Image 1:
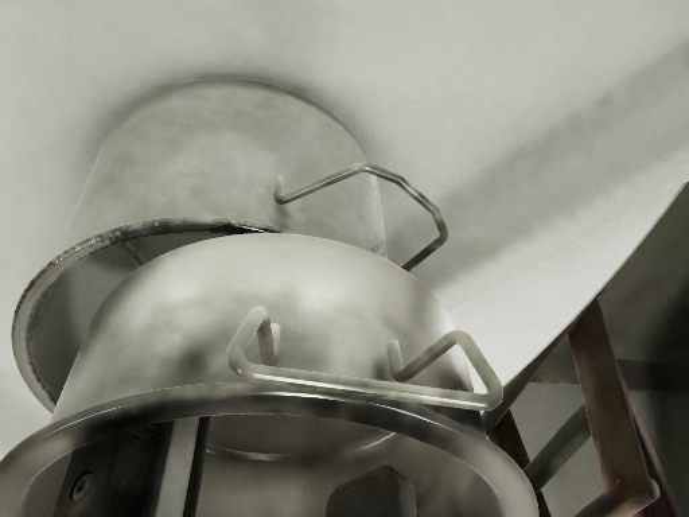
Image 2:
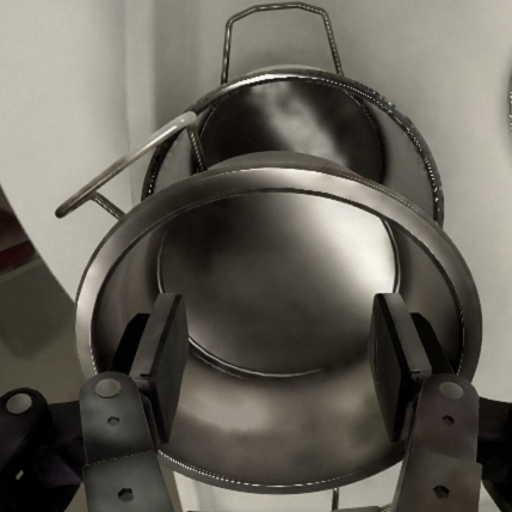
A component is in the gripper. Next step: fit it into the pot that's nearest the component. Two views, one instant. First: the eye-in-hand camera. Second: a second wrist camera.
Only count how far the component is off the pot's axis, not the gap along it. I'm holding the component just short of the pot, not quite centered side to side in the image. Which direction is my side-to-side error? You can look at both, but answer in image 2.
Leftward.
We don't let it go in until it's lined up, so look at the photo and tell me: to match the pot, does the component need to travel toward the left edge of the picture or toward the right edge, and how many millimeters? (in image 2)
Toward the right edge, 5 mm
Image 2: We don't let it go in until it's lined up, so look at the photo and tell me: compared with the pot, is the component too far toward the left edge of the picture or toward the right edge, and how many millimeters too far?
Toward the left edge, 5 mm
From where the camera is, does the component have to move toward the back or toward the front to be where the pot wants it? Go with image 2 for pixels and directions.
front
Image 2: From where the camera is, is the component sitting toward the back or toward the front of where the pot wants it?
back
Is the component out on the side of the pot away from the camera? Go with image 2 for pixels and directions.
Yes
